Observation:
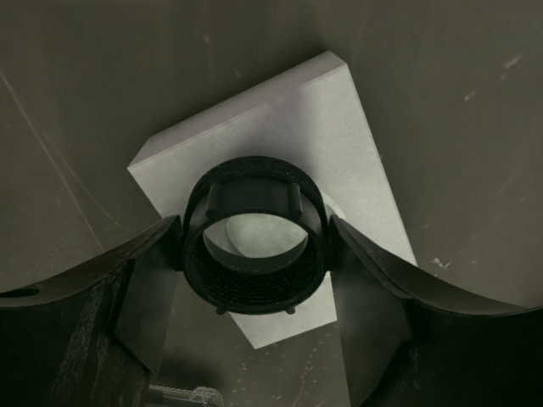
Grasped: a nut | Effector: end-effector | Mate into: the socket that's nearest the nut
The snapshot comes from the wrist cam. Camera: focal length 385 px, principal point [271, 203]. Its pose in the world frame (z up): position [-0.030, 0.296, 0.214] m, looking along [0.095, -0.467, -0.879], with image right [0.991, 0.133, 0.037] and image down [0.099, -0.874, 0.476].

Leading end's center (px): [257, 214]
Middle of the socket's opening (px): [283, 243]
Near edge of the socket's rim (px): [280, 188]
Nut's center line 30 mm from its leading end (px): [255, 264]
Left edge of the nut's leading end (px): [190, 217]
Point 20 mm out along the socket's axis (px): [286, 268]
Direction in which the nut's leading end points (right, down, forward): [-0.02, -0.57, 0.82]
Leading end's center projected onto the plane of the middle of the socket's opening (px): [257, 198]
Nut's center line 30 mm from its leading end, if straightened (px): [257, 256]
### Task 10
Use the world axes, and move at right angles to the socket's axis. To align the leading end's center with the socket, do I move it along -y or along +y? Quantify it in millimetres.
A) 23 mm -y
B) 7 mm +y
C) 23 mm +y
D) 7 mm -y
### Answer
A
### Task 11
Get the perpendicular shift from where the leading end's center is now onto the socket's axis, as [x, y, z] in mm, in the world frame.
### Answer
[15.5, -23.0, 0.0]
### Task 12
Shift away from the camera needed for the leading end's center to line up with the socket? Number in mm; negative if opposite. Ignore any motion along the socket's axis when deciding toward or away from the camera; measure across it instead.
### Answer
26
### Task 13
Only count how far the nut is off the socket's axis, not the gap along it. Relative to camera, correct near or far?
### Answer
Far
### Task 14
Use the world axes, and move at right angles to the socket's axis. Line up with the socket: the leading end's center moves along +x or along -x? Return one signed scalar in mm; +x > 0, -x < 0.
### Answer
16
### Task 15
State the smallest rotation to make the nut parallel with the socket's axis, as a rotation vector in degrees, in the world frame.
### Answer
[-6, 0, 0]
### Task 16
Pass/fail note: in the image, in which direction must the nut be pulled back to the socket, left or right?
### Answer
Right
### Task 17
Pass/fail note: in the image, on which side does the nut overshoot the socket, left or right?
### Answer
Left
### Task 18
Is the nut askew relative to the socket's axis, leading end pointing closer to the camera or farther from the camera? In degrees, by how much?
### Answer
Closer, 6 deg
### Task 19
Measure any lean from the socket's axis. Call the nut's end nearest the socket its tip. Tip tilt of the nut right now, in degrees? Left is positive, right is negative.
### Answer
-2°
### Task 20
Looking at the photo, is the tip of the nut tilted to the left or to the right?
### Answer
To the right.
